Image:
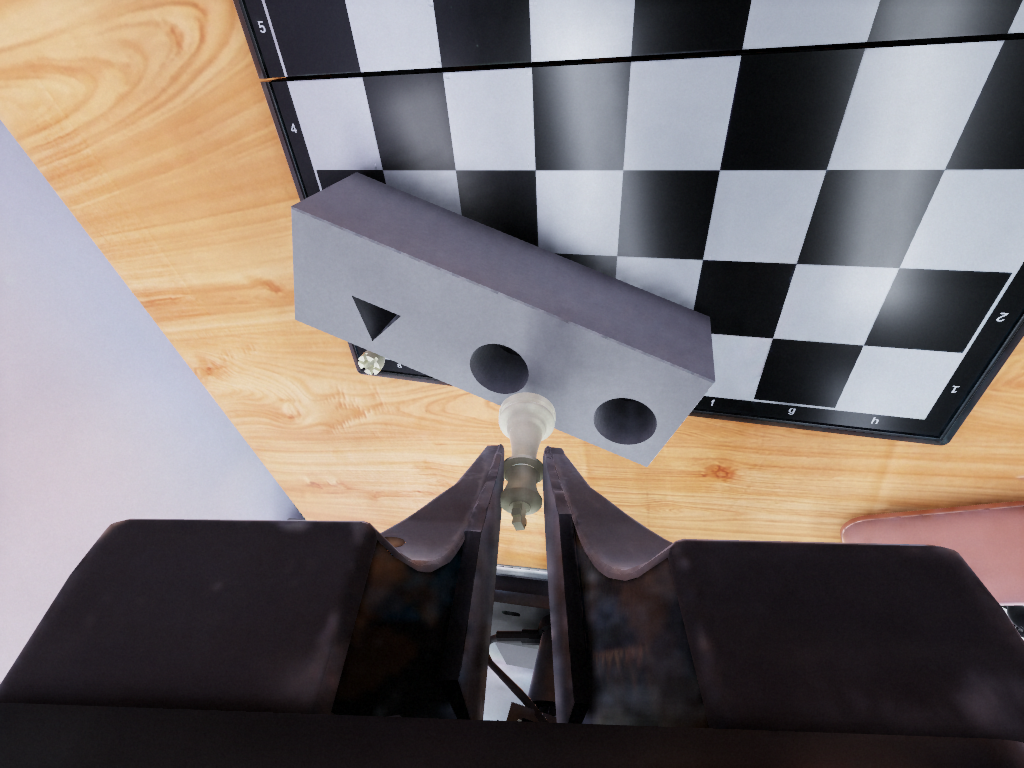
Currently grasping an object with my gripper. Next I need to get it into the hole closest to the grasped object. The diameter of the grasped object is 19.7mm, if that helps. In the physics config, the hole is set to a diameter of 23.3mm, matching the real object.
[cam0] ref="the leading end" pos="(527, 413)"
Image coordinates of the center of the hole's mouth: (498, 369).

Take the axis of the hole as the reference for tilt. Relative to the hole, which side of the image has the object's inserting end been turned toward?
Left
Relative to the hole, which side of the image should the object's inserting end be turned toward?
Right
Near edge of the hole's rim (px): (507, 347)
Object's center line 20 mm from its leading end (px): (524, 456)
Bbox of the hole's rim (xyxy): [470, 344, 528, 393]
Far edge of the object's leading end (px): (518, 431)
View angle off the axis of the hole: 41°
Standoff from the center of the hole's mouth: 17.4 mm
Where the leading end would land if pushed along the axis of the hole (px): (538, 383)
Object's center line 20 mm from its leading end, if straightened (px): (511, 454)
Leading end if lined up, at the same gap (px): (484, 398)
